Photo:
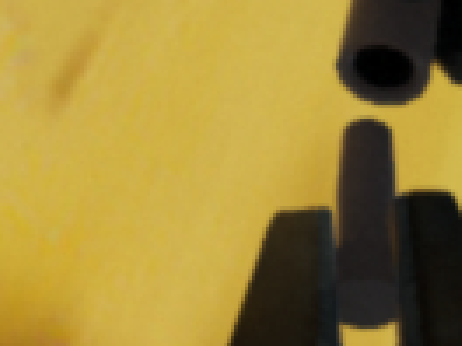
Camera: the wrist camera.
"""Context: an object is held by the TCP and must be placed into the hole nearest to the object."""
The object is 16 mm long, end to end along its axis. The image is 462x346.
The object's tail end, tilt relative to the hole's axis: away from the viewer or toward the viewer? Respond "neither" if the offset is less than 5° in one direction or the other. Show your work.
If it were straight, the object would be seen about 50° from end-on
It's seen about 51° from end-on
Its tail end leans 51 - 50 = 1° away from the viewer, so its leading end points toward the viewer
Answer: neither
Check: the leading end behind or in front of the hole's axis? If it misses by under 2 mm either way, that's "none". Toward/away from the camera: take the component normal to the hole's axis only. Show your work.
Leading end at (367, 135), hole at (383, 72)
Gap along the axis ≈ 3.3 mm
Pushed straight in, it lands at (373, 107)
Its miss has a component of 36.5 px away from the viewer
Scale that way ≈ 7.81 px/mm
Offset = 36.5 / 7.81 = 4.7 mm
Answer: behind
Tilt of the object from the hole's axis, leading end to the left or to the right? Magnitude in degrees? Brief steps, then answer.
Leading end at (367, 135)
10 mm back along its center line: (366, 235)
If it were straight, that would be at (346, 231)
The difference has a component of 20.2 px to the right
At about 12.29 px/mm, that's 20.2 / 12.29 = 1.6 mm
Its tail end leans asin(1.6 / 10) = 9° that way, so its leading end points to the left
Answer: 9° left
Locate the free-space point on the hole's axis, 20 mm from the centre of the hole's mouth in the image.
(340, 269)
